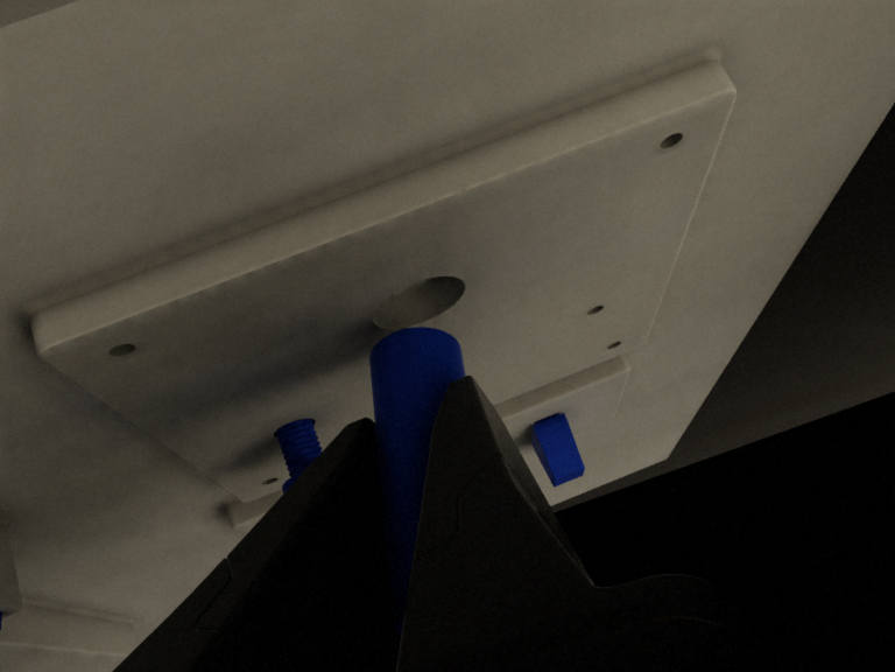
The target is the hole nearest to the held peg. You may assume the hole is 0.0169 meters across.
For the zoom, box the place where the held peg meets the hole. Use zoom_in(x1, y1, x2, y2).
zoom_in(280, 210, 580, 510)
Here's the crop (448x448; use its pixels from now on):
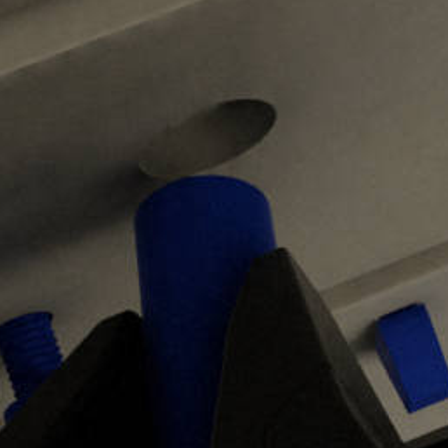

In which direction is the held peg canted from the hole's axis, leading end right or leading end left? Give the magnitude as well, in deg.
11° right

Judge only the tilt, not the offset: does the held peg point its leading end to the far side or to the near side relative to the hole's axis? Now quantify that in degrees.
17° to the far side

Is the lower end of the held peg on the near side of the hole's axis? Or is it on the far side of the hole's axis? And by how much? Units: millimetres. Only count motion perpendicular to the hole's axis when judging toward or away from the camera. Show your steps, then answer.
Leading end at (202, 215), hole at (208, 140)
Gap along the axis ≈ 7.9 mm
Pushed straight in, it lands at (179, 158)
Its miss has a component of 5.8 px to the far side
Scale that way ≈ 3.37 px/mm
Offset = 5.8 / 3.37 = 1.7 mm
Answer: 1.7 mm to the far side
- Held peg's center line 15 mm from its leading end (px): (215, 322)
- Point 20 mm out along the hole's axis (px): (270, 289)
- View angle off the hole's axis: 66°
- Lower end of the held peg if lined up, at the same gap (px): (232, 197)
